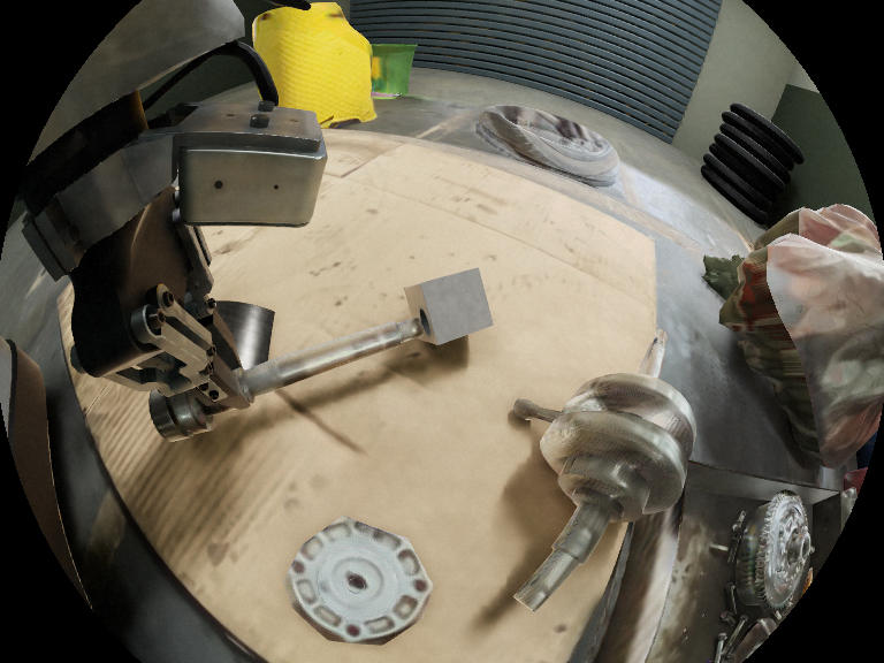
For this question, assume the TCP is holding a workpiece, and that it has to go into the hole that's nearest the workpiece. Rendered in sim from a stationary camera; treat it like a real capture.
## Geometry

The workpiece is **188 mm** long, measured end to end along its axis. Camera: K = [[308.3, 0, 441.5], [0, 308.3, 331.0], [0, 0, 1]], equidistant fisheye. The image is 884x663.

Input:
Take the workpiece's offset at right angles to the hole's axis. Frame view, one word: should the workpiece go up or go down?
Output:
up

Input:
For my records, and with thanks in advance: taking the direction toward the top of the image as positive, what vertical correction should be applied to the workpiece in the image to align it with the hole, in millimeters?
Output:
+2 mm
